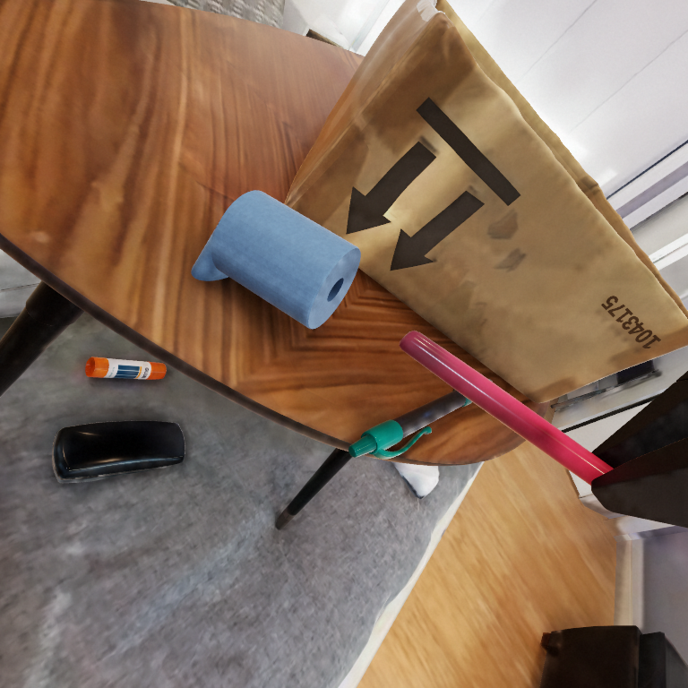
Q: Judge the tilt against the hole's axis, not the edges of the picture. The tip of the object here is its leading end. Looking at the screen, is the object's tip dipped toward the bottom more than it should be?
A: No
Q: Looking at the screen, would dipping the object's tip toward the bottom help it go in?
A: Yes
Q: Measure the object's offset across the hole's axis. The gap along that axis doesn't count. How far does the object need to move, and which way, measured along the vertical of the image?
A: 1.7 mm toward the top
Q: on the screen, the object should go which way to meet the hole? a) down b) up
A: b
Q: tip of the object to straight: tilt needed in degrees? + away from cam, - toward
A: +3°
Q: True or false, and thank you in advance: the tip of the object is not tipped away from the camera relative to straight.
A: True
